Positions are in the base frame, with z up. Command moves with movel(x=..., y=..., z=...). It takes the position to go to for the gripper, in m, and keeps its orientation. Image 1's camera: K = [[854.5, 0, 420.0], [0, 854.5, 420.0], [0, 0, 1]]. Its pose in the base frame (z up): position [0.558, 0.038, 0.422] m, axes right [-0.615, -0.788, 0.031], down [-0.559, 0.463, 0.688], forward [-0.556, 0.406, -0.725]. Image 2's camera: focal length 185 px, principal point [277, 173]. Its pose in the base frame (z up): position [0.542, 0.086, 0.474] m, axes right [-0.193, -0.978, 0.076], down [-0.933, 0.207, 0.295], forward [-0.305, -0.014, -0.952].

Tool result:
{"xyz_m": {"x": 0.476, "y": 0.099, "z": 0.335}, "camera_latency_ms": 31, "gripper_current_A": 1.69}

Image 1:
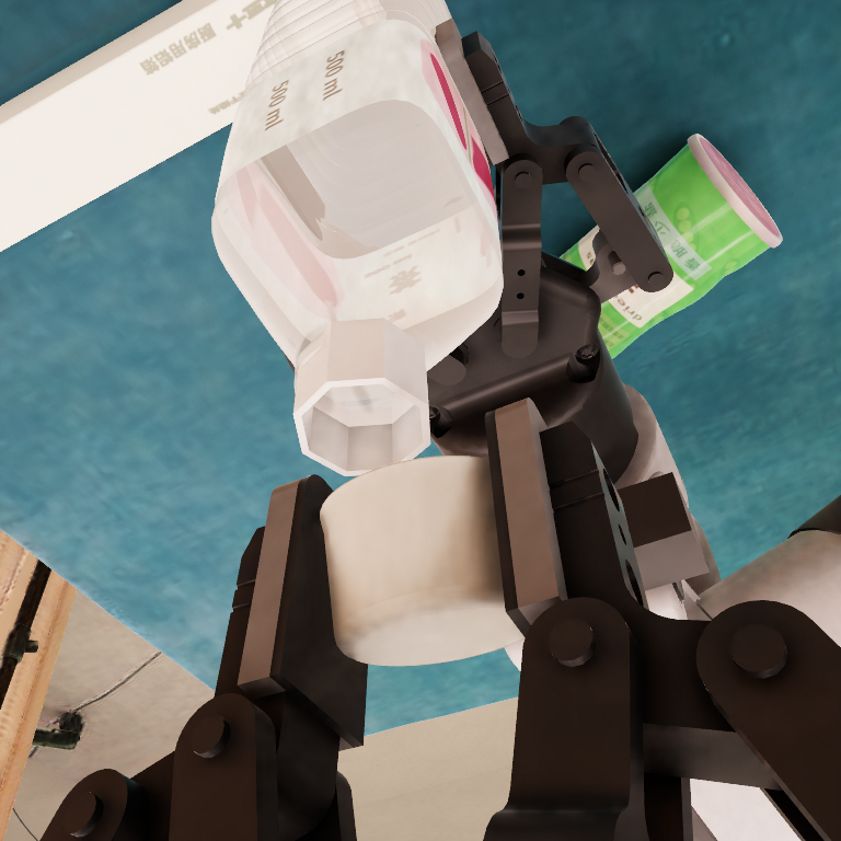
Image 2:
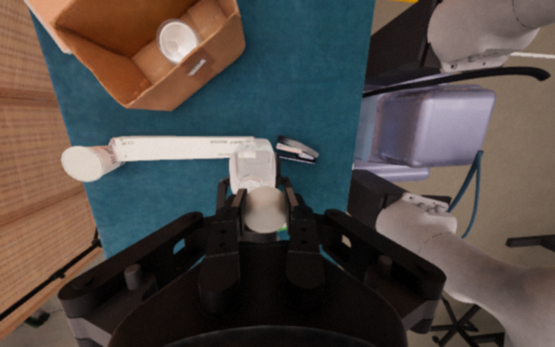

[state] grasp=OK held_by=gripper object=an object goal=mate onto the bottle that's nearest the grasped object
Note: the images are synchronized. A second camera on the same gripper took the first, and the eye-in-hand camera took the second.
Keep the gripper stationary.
movel(x=0.476, y=0.099, z=0.335)
